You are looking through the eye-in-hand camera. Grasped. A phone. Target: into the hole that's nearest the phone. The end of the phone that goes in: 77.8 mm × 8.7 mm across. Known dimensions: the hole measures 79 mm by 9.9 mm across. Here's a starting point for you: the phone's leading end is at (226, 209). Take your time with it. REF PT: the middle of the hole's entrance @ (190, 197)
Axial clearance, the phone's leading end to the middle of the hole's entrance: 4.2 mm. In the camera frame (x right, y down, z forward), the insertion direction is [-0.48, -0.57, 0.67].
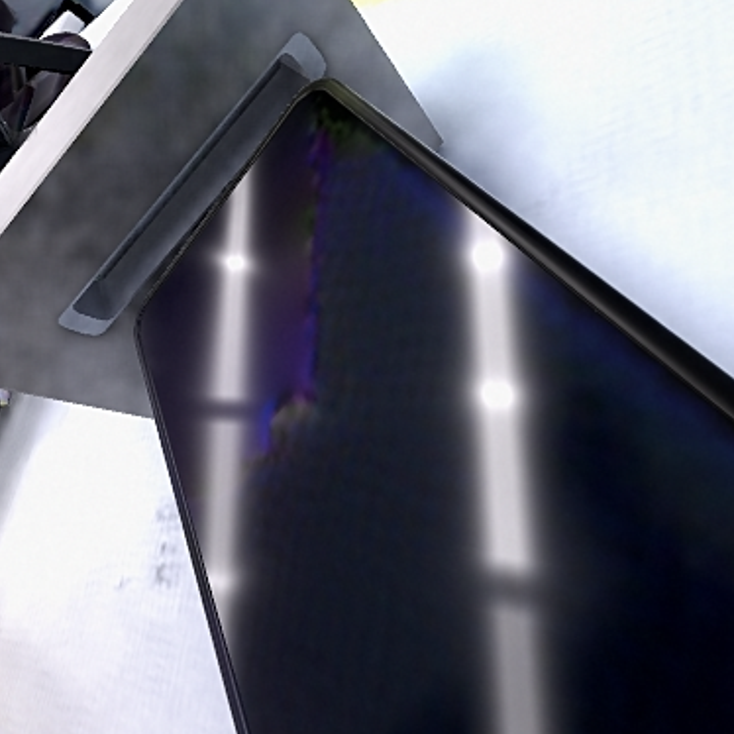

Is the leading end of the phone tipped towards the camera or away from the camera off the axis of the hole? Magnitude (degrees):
Towards, 4°
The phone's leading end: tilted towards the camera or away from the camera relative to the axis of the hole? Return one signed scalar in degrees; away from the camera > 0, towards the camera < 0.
-4
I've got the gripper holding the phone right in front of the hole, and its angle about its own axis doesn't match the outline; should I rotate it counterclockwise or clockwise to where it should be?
Rotate it 6° clockwise.
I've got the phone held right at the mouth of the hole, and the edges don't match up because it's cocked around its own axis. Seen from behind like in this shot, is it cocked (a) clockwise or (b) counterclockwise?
b
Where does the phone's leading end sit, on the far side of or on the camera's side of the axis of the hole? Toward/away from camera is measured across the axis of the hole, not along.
Far side
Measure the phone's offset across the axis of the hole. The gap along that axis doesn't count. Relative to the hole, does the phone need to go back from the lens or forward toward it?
Forward toward the lens, 5 mm.
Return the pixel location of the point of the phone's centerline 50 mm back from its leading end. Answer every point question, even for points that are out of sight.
(315, 360)
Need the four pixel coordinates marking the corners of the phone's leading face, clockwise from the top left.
(304, 77), (329, 100), (164, 316), (133, 308)
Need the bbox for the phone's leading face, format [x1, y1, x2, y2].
[133, 77, 329, 316]
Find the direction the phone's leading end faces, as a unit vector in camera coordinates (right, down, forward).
[-0.47, -0.63, 0.62]
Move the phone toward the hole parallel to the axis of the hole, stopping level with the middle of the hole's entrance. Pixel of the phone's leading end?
(221, 201)
